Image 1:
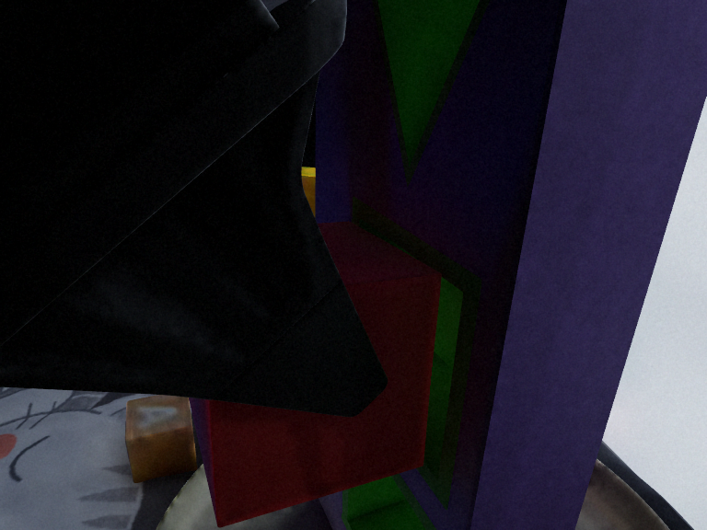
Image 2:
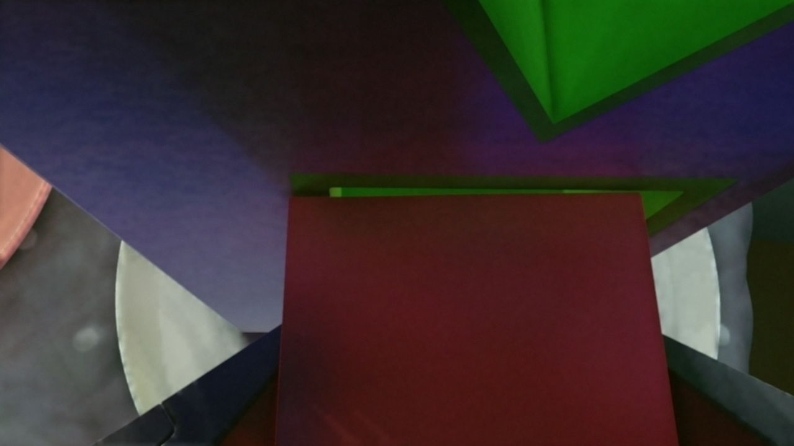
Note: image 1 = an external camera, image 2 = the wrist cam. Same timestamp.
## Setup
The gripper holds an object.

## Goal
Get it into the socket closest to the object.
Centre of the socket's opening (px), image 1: (395, 338)
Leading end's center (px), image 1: (384, 331)
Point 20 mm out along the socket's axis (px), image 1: (325, 354)
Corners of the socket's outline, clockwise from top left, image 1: (359, 217), (463, 292), (437, 480), (353, 367)
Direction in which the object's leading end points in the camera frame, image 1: [0.91, -0.10, 0.40]
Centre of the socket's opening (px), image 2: (477, 240)
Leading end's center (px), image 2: (453, 246)
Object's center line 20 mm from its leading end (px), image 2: (457, 361)
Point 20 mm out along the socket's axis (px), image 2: (483, 354)
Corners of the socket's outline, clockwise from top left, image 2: (329, 187), (686, 191), (570, 273), (339, 272)
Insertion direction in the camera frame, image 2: [-0.01, -0.95, 0.30]
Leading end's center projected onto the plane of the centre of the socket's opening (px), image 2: (453, 240)
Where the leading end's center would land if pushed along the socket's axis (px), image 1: (387, 330)
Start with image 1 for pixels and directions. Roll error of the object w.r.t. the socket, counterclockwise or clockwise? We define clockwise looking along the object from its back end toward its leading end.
Counterclockwise
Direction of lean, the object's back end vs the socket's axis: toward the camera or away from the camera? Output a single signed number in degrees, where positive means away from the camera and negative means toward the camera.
-1
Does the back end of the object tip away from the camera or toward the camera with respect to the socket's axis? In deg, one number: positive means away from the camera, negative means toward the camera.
-1
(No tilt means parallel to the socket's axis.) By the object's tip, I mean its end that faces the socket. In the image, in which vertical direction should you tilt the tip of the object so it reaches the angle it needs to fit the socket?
Up
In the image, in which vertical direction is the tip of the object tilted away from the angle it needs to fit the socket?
Down
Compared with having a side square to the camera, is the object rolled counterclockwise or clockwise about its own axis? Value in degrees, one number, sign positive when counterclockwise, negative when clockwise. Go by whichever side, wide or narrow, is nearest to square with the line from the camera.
-29
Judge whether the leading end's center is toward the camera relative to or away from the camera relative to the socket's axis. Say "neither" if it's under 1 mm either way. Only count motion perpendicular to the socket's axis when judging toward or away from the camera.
Away
